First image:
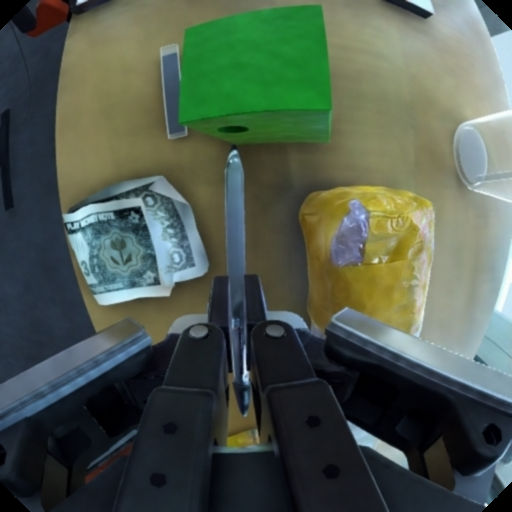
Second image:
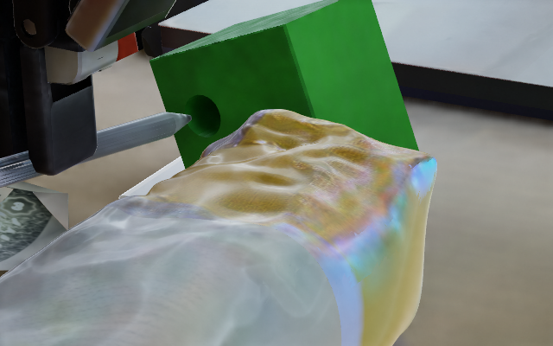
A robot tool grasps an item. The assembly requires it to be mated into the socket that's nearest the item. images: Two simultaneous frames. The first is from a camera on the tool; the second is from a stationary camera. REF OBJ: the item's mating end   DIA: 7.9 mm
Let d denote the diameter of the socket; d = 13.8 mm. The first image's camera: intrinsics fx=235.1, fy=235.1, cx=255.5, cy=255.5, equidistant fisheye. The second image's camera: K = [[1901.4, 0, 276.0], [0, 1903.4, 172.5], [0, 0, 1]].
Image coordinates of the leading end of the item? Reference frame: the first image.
[233, 145]
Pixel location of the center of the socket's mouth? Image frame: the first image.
[233, 129]
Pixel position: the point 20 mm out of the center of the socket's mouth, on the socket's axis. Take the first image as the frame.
[233, 174]
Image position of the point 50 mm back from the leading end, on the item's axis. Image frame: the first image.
[237, 261]
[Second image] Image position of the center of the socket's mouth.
[202, 116]
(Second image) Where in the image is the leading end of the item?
[189, 117]
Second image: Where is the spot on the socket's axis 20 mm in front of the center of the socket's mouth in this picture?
[163, 134]
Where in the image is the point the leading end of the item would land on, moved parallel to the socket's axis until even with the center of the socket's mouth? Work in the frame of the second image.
[203, 111]
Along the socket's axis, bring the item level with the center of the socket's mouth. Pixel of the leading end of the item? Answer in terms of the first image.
[233, 128]
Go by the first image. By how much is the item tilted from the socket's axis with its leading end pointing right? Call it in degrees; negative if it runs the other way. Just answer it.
0
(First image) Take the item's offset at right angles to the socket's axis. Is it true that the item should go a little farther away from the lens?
Yes
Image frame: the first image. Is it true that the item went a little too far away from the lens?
No
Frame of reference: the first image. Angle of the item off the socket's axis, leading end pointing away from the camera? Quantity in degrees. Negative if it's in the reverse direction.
6
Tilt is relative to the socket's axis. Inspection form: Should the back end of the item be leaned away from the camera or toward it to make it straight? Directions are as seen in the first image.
The back end should be leaned 6° away from the camera.
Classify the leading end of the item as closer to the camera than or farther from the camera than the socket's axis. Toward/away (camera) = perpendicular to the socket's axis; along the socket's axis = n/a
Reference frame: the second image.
Closer
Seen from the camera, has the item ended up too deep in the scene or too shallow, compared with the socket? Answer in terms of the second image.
Too shallow
